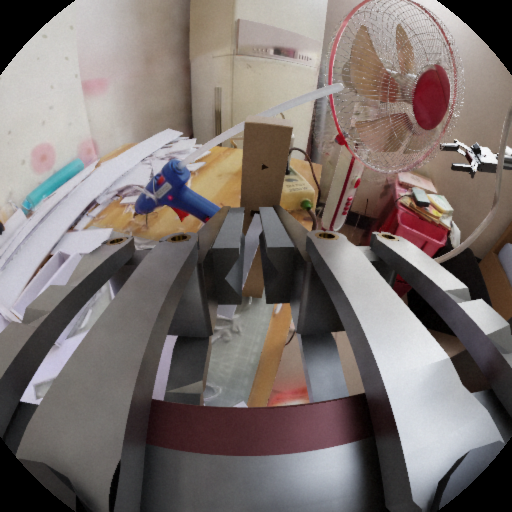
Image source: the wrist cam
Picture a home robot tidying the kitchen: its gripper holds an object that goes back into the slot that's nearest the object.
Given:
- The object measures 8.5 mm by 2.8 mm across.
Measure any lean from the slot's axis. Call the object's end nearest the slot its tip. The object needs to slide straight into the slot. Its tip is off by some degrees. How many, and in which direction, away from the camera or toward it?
10 degrees, toward the camera.

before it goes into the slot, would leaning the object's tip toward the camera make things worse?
yes

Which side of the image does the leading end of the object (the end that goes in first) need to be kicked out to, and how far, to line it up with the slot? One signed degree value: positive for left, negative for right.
12°

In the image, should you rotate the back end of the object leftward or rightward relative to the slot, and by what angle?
Rightward, 12°

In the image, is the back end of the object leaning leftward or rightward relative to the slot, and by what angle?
Leftward, 12°

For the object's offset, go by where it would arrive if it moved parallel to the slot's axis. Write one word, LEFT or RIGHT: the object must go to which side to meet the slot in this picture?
LEFT
